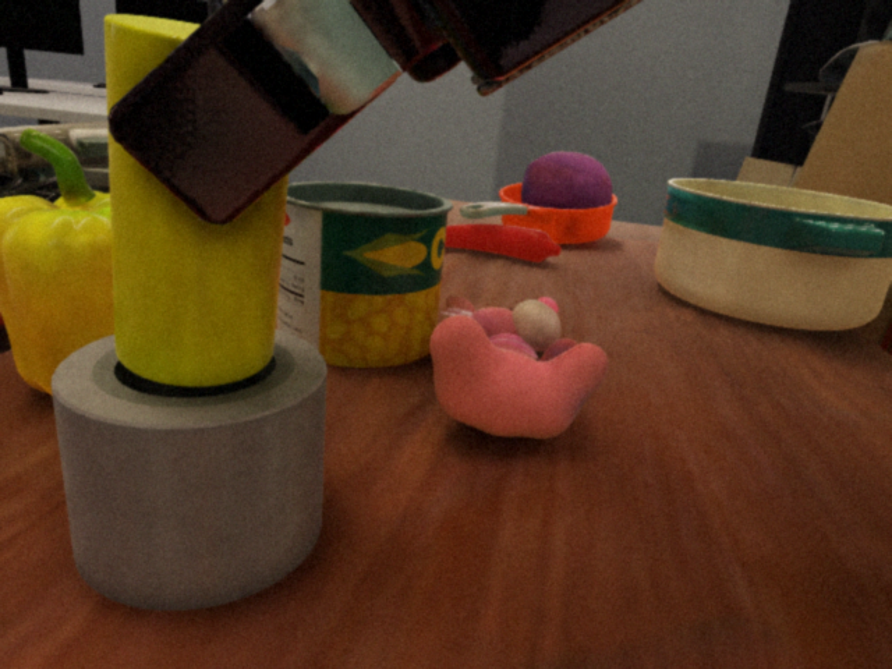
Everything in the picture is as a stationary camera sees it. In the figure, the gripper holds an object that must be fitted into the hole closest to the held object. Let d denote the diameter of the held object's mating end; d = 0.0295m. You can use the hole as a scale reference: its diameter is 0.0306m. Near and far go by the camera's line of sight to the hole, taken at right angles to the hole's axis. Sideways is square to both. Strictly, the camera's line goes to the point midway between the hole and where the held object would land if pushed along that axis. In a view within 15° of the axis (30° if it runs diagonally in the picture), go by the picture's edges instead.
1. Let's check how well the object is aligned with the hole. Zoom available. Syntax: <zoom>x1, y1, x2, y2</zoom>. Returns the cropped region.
<zoom>0, 160, 290, 450</zoom>
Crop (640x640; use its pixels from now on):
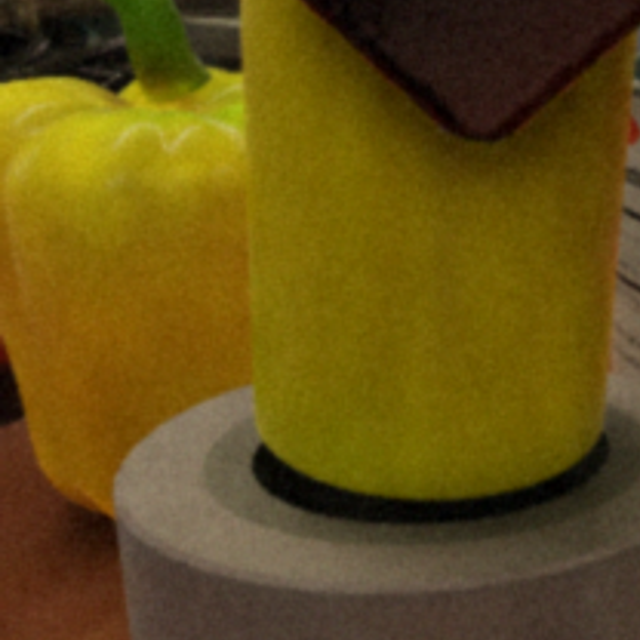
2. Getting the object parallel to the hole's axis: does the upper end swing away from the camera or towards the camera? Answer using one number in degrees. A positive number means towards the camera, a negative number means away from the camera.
-8
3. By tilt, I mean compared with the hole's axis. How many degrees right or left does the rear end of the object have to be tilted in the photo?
3° left.
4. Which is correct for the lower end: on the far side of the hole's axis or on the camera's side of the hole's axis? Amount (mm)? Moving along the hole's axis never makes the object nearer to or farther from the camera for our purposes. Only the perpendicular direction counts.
0.2 mm to the camera's side
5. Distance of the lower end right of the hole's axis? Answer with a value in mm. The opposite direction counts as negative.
0.0
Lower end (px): [436, 414]
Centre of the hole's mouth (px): [438, 449]
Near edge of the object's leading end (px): [438, 503]
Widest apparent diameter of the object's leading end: 348 px
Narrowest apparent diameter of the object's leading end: 162 px
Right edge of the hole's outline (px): [609, 440]
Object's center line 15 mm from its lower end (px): [439, 263]
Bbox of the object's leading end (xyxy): [254, 340, 603, 502]
